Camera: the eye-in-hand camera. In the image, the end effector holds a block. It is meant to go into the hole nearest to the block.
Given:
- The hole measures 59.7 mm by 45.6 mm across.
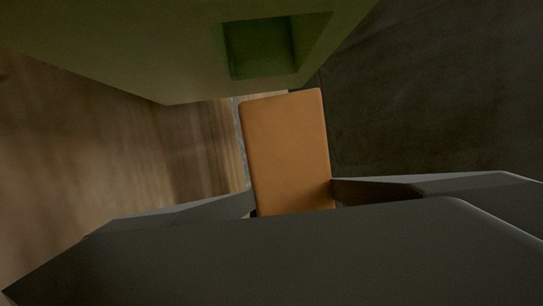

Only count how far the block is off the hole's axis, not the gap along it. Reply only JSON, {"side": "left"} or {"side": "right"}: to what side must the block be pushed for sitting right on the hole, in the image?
{"side": "left"}

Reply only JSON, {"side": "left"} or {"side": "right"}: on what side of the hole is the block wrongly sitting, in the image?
{"side": "right"}

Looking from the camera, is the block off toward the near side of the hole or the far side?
Far side

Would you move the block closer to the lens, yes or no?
Yes

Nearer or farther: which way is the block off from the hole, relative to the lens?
Farther
